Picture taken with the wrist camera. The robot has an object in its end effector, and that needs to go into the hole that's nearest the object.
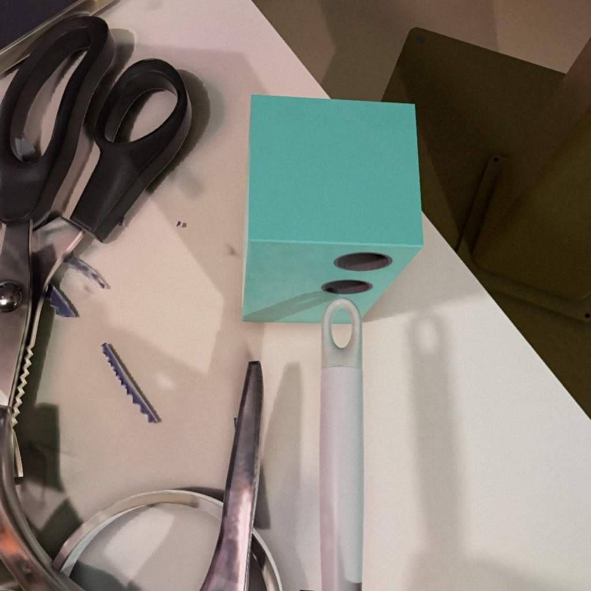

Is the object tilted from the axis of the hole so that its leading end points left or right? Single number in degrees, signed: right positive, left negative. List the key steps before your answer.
Leading end at (341, 298)
50 mm back along its center line: (341, 452)
If it were straight, that would be at (345, 453)
The difference has a component of 3.2 px left
At about 3.25 px/mm, that's 3.2 / 3.25 = 1.0 mm
Its tail end leans asin(1.0 / 50) = 1° that way, so its leading end points right
Answer: 1

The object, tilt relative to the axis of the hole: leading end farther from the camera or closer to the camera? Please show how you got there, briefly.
If it were straight, the object would be seen about 74° from end-on
It's seen about 71° from end-on
Its tail end leans 74 - 71 = 3° closer to the camera, so its leading end points farther from the camera
Answer: farther

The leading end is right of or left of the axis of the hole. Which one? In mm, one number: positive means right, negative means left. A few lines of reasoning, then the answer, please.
Leading end at (341, 298), hole at (346, 287)
Gap along the axis ≈ 3.8 mm
Pushed straight in, it lands at (341, 287)
Its miss has a component of 5.4 px left
Scale that way ≈ 3.0 px/mm
Offset = 5.4 / 3.0 = 1.8 mm
Answer: -1.8

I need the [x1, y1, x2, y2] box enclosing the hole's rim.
[323, 280, 370, 293]

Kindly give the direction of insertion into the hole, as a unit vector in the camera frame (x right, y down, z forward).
[0.00, -0.96, 0.27]
